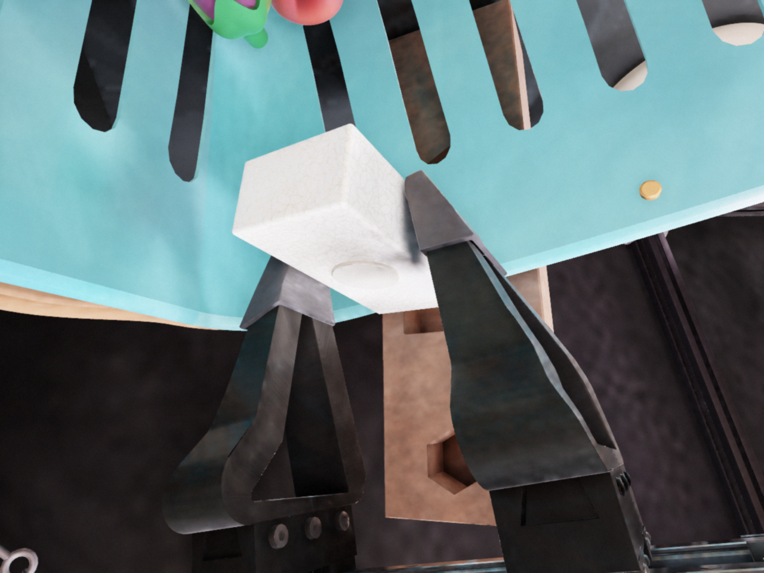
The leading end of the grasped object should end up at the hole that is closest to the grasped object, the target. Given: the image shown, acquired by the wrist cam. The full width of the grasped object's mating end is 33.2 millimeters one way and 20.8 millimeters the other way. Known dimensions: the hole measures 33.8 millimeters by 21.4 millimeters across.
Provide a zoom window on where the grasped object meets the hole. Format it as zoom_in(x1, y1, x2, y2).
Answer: zoom_in(200, 90, 570, 460)
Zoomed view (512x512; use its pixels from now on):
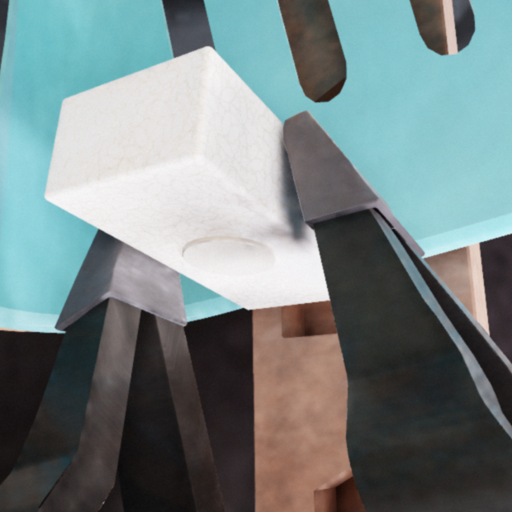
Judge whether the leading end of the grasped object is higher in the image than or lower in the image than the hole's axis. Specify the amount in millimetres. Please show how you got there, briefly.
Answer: Leading end at (306, 264), hole at (338, 294)
Gap along the axis ≈ 20.4 mm
Pushed straight in, it lands at (332, 282)
Its miss has a component of 12.4 px toward the top of the picture
Scale that way ≈ 3.55 px/mm
Offset = 12.4 / 3.55 = 3.5 mm
Answer: 3.5 mm higher
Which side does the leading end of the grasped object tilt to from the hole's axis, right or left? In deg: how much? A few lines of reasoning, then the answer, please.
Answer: Leading end at (306, 264)
50 mm back along its center line: (187, 173)
If it were straight, that would be at (212, 195)
The difference has a component of 27.9 px left
At about 4.87 px/mm, that's 27.9 / 4.87 = 5.7 mm
Its tail end leans asin(5.7 / 50) = 7° that way, so its leading end points right
Answer: 7 degrees right
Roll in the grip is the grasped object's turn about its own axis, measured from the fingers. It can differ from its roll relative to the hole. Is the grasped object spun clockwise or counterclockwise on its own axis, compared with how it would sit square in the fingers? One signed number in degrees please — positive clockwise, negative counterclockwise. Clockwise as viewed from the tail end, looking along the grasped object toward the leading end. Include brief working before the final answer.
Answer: Across its leading end, its midline runs from (305, 304) to (308, 226)
Square in the fingers, that would run from (313, 302) to (300, 228)
So it's rolled about 12° clockwise
Answer: 12
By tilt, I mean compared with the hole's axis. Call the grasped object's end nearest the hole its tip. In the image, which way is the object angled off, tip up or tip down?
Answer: Tip down
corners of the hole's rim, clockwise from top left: (280, 264), (397, 248), (403, 327), (281, 338)
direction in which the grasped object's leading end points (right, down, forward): [0.51, 0.33, 0.79]
